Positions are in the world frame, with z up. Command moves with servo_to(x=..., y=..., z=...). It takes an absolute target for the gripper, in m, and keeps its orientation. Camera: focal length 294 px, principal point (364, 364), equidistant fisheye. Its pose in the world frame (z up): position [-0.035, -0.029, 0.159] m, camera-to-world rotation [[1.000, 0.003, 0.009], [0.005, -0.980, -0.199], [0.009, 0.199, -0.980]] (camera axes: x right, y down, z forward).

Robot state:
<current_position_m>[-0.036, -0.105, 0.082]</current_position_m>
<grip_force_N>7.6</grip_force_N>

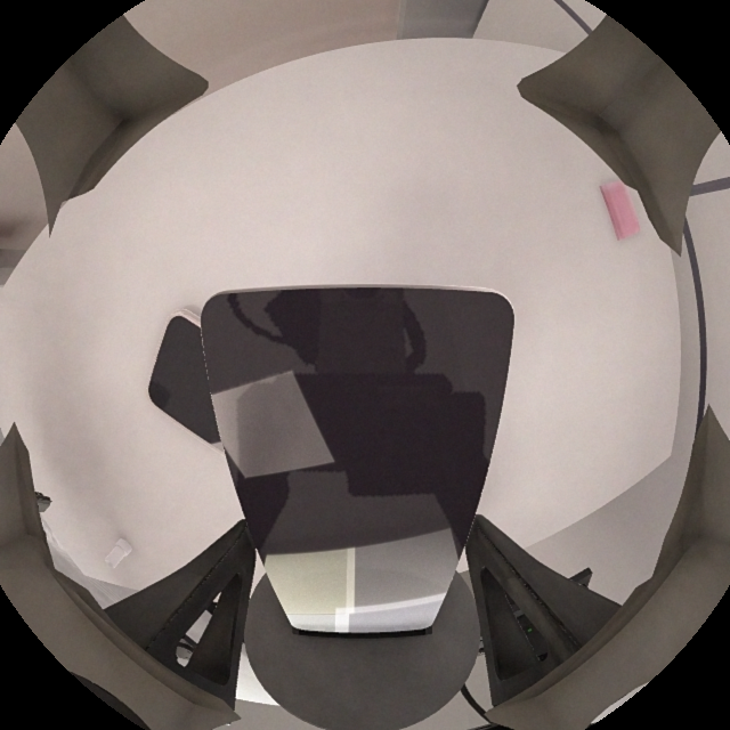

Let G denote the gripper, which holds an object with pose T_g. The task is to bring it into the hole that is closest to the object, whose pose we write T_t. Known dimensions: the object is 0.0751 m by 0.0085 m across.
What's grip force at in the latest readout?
7.6 N
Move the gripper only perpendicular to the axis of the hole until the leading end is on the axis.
servo_to(x=-0.036, y=-0.106, z=0.084)
